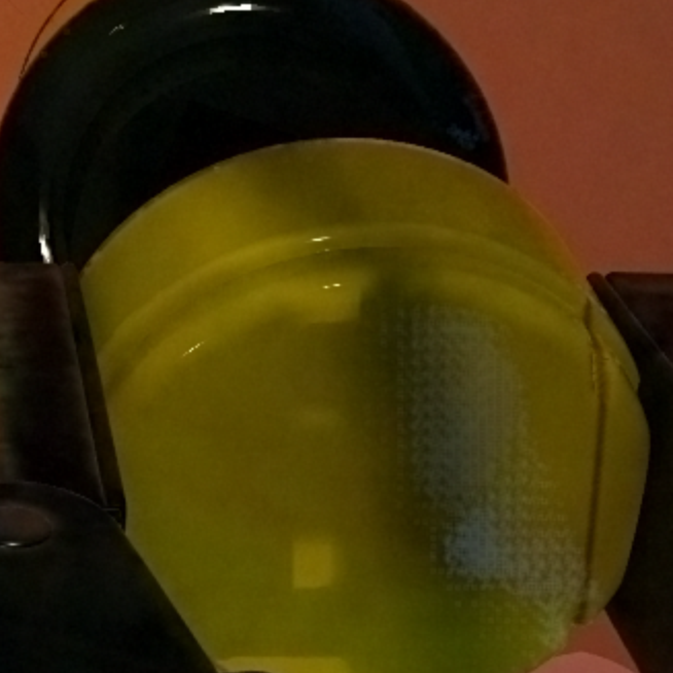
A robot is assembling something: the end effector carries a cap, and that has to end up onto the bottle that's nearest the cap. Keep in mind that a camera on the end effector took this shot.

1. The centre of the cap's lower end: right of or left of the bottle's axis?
right
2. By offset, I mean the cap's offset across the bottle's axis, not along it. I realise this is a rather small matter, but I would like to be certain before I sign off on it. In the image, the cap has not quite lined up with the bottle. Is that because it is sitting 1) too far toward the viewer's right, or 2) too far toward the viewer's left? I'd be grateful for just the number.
1
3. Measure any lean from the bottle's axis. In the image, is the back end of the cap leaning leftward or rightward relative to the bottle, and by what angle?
Rightward, 6°
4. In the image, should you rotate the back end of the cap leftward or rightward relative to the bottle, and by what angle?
Leftward, 6°
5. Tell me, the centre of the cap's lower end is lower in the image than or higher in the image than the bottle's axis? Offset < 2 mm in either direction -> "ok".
lower
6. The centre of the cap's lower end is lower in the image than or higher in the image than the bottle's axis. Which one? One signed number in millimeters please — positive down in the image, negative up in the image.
+4
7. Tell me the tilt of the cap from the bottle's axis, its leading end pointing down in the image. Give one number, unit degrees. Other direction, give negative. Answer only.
-23
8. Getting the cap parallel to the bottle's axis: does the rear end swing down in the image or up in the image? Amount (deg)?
23° up
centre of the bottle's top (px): (265, 256)
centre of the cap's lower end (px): (317, 372)
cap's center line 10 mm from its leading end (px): (343, 456)
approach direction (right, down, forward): [0.13, -0.10, 0.99]
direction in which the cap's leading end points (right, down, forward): [0.02, -0.48, 0.88]
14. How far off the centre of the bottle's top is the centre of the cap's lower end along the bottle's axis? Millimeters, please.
Unclear from nearly end-on: about 18 to 39 mm. A side view would help.
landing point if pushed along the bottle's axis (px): (289, 309)
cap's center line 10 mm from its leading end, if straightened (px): (331, 403)
